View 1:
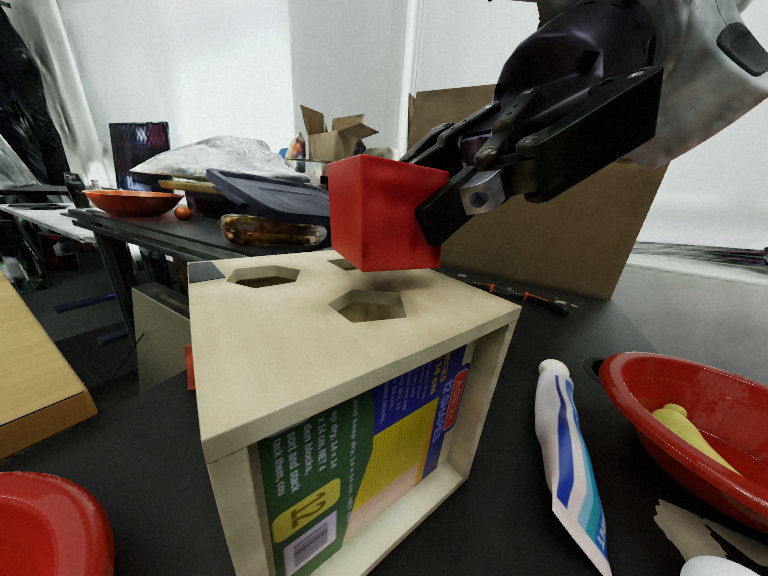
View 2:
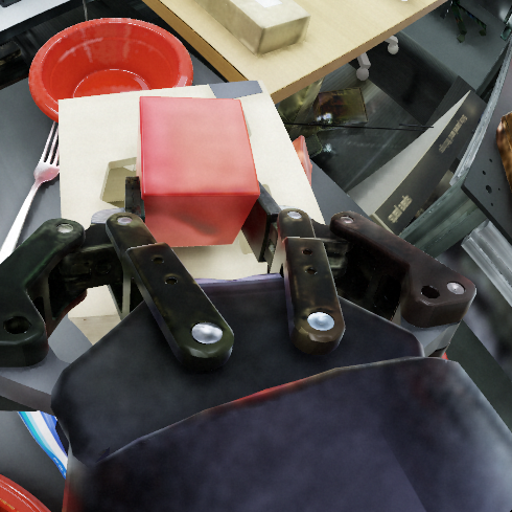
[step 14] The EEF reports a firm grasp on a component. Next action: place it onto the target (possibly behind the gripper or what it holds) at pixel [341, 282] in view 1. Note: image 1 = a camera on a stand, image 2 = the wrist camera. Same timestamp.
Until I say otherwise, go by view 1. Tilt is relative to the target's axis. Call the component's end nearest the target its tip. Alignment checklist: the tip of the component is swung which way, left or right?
left
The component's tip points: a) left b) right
a
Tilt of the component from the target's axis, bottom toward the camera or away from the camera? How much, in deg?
1° toward
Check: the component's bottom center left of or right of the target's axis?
right
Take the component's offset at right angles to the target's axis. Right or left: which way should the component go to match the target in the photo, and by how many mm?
Left, 23.3 mm
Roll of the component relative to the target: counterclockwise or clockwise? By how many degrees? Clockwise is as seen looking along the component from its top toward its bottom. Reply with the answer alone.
7° clockwise
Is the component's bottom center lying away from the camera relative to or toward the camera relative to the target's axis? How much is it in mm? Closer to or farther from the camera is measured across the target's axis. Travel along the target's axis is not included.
4.0 mm away
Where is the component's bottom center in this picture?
(383, 258)
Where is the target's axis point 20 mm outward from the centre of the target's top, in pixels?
(341, 248)
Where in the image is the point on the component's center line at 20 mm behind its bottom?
(387, 222)
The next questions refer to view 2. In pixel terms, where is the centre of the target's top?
(188, 177)
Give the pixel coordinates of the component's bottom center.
(182, 202)
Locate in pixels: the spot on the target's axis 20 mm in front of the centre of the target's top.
(192, 157)
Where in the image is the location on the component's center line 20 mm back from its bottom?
(187, 183)
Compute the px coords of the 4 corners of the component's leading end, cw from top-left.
(136, 162), (221, 159), (233, 244), (137, 249)
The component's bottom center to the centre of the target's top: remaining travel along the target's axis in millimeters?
14.4 mm
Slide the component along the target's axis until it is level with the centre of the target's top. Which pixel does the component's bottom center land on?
(179, 215)
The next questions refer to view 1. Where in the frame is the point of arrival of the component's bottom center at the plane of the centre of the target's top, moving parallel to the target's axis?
(381, 281)
